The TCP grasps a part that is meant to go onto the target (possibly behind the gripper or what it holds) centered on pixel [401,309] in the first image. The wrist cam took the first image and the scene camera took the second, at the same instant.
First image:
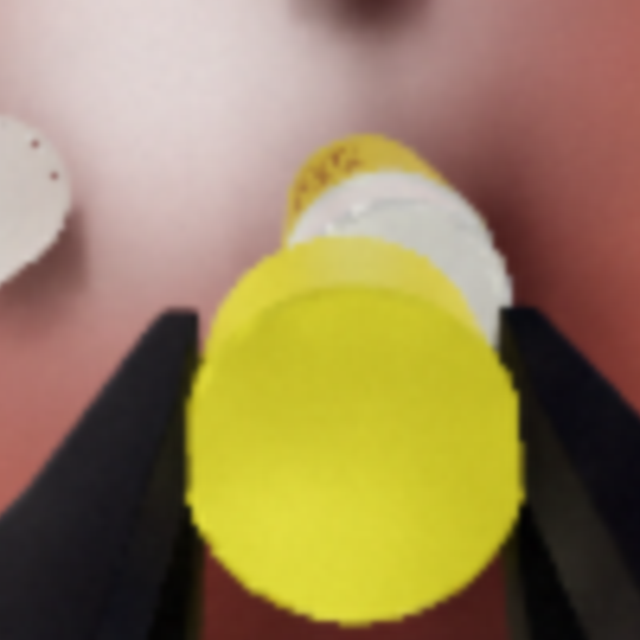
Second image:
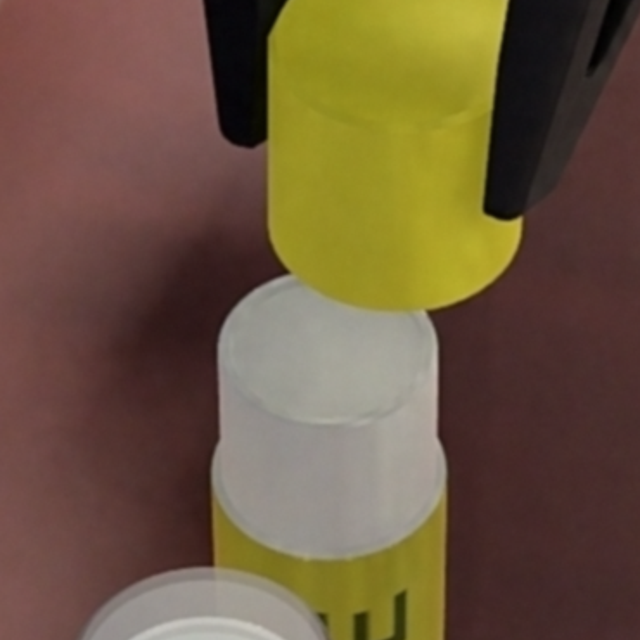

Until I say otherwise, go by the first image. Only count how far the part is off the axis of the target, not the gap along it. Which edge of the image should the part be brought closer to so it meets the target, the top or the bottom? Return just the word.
top
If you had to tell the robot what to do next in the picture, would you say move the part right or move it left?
I'd say move it right.
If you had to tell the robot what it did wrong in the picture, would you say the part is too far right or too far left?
I'd say it's too far left.
